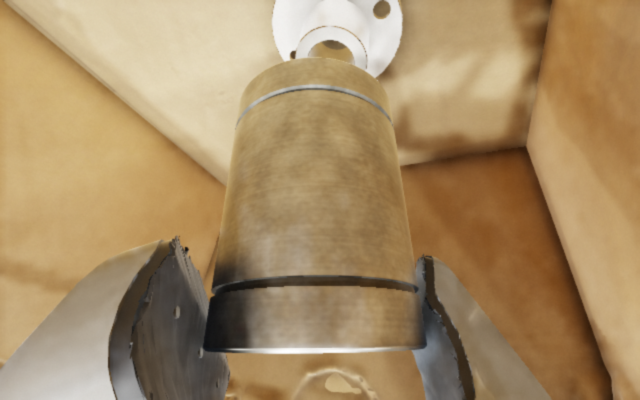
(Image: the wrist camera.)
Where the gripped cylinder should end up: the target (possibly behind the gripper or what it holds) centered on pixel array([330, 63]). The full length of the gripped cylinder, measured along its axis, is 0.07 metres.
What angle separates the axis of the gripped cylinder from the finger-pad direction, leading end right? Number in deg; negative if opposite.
0
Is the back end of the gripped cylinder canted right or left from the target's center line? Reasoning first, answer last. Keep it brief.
Leading end at (314, 121)
50 mm back along its center line: (315, 265)
If it were straight, that would be at (289, 257)
The difference has a component of 27.6 px right
At about 3.79 px/mm, that's 27.6 / 3.79 = 7.3 mm
Its back end leans asin(7.3 / 50) = 8° that way, so its leading end points left
So: Right
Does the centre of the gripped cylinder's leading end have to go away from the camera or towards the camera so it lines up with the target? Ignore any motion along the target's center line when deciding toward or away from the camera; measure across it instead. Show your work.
Leading end at (314, 121), target at (330, 63)
Gap along the axis ≈ 29.0 mm
Pushed straight on, it lands at (324, 70)
Its miss has a component of 7.6 px away from the camera
Scale that way ≈ 2.32 px/mm
Offset = 7.6 / 2.32 = 3.3 mm
So: Towards
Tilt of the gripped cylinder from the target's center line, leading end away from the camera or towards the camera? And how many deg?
5° towards
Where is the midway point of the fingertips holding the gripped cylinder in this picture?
(310, 263)
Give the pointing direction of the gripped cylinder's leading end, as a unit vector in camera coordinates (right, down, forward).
[-0.01, -0.90, 0.43]
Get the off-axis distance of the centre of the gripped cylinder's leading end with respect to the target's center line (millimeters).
3.8
